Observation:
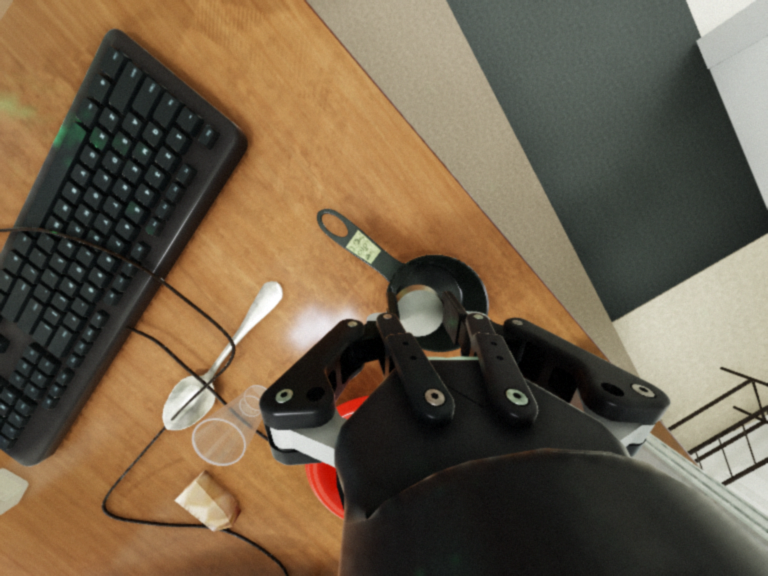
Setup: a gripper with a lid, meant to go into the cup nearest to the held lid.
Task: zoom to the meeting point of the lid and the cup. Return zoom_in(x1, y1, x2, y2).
zoom_in(280, 230, 540, 490)
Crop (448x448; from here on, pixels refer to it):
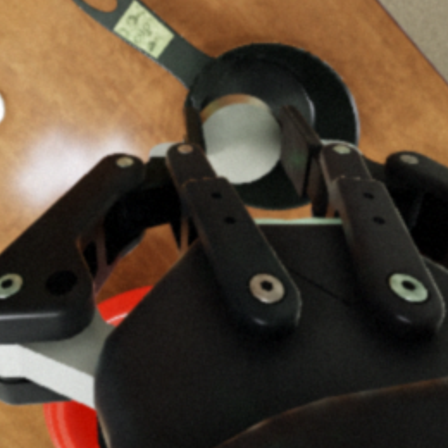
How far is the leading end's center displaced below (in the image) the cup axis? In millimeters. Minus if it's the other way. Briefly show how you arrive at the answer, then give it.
Leading end at [236, 135], cup at [270, 129]
Gap along the axis ≈ 18.2 mm
Pushed straight in, it lands at [231, 125]
Its miss has a component of 3.7 px up in the image
Scale that way ≈ 1.98 px/mm
Offset = 3.7 / 1.98 = 1.9 mm
Answer: -1.9
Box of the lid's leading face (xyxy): [193, 94, 278, 173]
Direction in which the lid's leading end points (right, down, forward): [-0.02, -0.29, 0.96]
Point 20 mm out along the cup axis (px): [280, 140]
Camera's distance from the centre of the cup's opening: 19.5 cm
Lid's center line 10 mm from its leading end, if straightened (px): [238, 141]
